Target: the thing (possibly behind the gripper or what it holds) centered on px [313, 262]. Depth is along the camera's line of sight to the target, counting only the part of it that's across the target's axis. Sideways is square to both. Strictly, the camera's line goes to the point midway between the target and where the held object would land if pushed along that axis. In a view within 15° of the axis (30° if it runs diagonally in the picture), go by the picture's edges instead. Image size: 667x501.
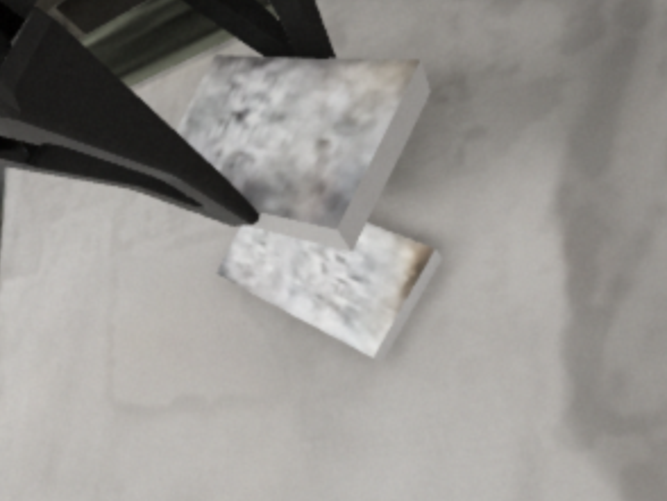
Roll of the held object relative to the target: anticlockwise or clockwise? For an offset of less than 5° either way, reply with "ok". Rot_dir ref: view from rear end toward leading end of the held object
anticlockwise

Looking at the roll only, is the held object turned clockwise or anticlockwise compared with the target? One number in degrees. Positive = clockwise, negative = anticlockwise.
-8

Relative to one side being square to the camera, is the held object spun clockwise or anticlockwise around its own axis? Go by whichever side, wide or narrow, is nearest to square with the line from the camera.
anticlockwise

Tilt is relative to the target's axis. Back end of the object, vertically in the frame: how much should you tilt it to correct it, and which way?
7°, down

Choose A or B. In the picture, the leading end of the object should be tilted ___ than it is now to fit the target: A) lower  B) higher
B

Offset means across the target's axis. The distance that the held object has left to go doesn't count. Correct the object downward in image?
Yes
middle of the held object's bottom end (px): [284, 155]
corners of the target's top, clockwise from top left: [263, 182], [436, 248], [373, 358], [214, 274]
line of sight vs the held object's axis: 45°
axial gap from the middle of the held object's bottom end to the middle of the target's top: 47.5 mm
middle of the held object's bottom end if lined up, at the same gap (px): [251, 214]
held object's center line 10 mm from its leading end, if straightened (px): [269, 139]
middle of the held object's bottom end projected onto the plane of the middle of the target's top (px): [341, 214]
